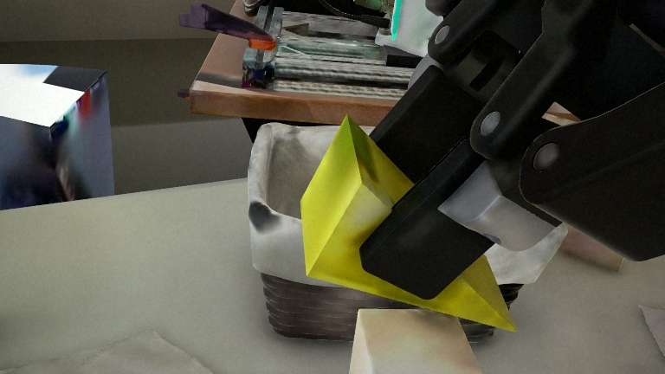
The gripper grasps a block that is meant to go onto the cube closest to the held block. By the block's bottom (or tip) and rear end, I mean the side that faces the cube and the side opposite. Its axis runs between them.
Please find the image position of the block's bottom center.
(406, 265)

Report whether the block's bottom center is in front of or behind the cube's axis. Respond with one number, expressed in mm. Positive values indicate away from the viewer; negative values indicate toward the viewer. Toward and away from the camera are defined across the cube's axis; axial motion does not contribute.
8.8

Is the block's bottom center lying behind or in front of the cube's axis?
Behind

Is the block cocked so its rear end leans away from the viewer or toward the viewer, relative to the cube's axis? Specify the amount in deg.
2.3° toward

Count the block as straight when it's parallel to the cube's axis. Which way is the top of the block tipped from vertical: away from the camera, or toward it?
toward

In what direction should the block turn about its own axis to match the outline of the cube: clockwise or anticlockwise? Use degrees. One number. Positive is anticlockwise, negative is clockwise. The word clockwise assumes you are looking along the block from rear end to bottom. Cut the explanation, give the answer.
-0.9

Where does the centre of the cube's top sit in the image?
(418, 341)

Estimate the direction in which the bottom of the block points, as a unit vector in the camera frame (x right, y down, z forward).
[-0.42, 0.75, 0.51]

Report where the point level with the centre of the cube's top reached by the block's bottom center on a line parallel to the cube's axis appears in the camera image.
(397, 316)

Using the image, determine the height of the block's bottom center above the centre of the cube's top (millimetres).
16.8

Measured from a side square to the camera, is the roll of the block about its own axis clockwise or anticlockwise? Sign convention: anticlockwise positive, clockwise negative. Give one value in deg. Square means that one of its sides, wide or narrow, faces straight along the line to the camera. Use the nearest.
32.6

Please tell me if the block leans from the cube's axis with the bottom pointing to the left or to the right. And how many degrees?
20.3° left

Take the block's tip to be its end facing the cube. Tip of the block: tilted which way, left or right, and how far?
20.3° to the left

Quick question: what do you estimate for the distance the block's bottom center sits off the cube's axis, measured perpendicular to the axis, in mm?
11.2
